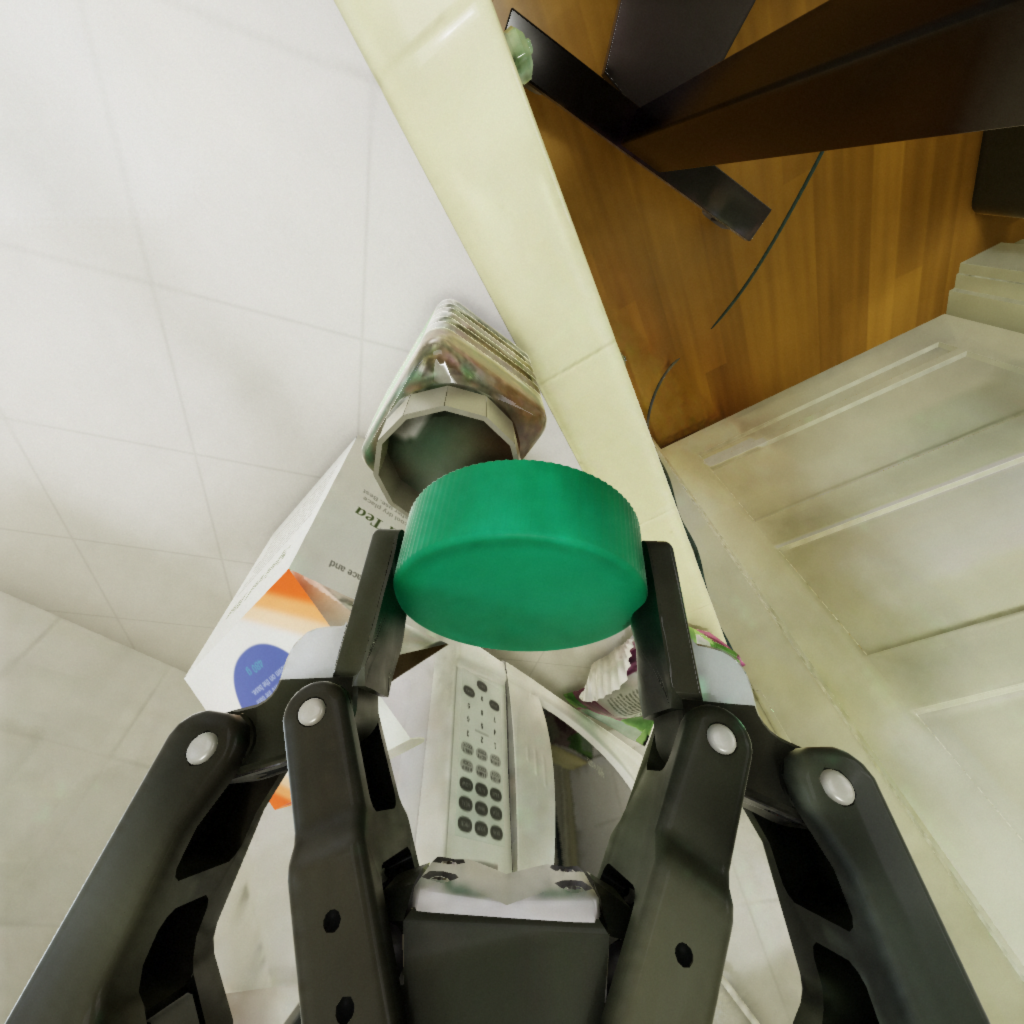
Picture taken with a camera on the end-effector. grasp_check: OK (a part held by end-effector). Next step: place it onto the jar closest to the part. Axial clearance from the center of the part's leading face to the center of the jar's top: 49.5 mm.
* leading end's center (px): (522, 541)
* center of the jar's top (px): (449, 475)
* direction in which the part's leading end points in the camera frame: [0.06, -0.78, 0.63]
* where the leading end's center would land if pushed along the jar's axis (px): (513, 454)

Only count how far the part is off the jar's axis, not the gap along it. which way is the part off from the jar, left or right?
right

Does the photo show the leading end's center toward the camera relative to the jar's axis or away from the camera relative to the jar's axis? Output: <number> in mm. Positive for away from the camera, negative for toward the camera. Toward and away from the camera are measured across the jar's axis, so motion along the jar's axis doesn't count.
-10.6

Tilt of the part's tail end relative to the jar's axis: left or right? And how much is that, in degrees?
5.5 degrees left

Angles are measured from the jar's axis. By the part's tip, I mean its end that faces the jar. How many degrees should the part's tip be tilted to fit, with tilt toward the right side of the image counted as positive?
-5.5°

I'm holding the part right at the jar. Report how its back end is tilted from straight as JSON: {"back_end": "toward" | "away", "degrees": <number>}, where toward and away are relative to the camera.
{"back_end": "away", "degrees": 12.4}

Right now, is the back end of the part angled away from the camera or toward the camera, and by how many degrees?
Away from the camera, 12.4 degrees
